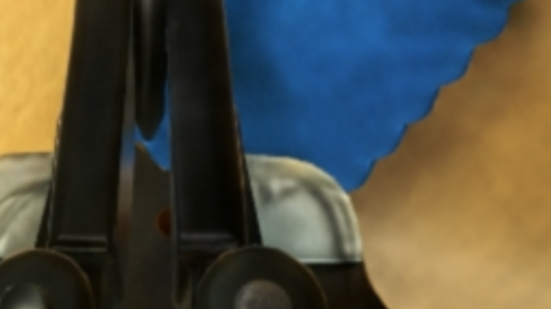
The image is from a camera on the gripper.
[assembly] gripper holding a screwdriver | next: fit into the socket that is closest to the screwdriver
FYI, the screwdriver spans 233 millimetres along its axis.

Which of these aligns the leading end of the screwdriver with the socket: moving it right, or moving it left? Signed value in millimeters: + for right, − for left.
4.7
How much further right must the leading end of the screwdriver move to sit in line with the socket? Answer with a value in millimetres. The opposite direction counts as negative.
4.7
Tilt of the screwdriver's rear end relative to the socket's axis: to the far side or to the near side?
Far side
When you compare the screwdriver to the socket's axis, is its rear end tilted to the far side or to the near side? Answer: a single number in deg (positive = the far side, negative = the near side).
6
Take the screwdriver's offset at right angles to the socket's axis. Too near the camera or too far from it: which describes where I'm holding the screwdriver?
Too near the camera.
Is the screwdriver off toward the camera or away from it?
toward
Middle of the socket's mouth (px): (174, 222)
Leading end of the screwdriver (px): (148, 137)
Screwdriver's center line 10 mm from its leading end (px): (147, 84)
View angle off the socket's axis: 34 deg
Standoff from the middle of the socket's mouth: 27.4 mm
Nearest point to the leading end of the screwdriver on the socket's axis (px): (180, 117)
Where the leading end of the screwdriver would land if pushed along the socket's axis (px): (147, 242)
